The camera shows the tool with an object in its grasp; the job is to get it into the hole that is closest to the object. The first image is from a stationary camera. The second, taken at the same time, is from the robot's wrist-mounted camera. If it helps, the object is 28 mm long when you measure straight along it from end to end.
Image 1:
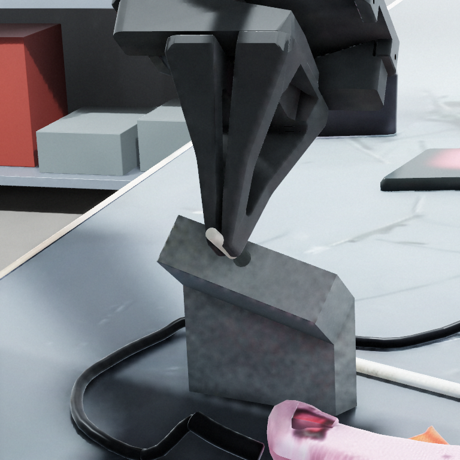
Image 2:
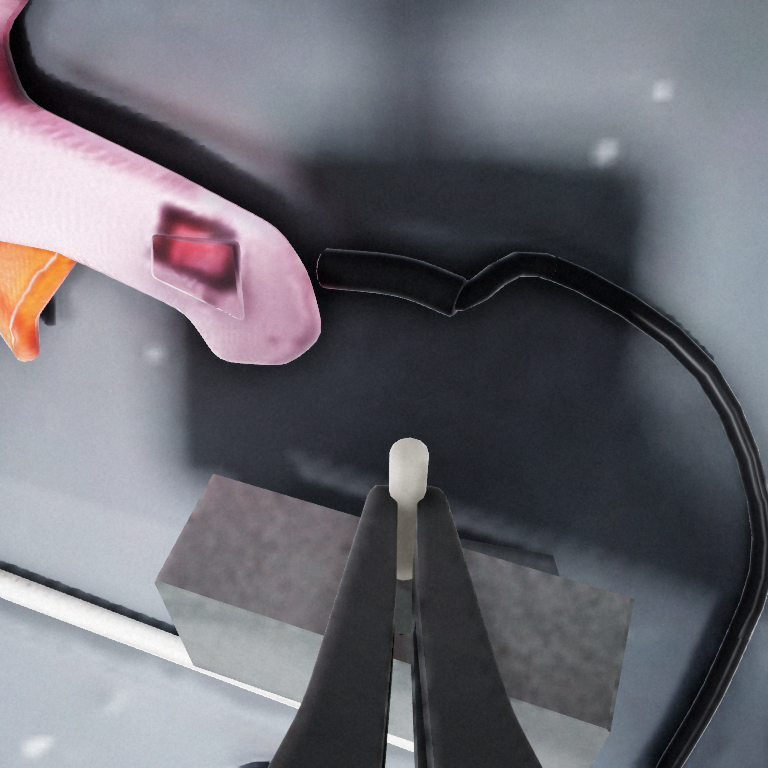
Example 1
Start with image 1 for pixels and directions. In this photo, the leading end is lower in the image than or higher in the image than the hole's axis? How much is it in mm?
lower, 2 mm
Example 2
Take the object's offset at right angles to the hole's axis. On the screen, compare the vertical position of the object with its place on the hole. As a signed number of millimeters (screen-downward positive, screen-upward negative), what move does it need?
-2 mm
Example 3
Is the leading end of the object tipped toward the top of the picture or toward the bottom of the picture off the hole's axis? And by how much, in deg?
up, 1.4 degrees
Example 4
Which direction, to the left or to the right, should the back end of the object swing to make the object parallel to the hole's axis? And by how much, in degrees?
right, 1.0 degrees
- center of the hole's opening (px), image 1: [242, 258]
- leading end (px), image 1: [233, 253]
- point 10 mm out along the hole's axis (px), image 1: [235, 250]
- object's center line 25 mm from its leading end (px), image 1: [213, 235]
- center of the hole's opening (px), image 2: [401, 611]
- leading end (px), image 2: [403, 567]
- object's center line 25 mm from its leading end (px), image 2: [408, 465]
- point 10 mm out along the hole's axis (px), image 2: [402, 581]
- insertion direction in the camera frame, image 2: [0.01, 0.62, 0.78]
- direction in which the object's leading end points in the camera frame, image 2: [-0.01, 0.64, 0.77]
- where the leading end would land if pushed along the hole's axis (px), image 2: [403, 601]
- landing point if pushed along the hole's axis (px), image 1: [241, 262]
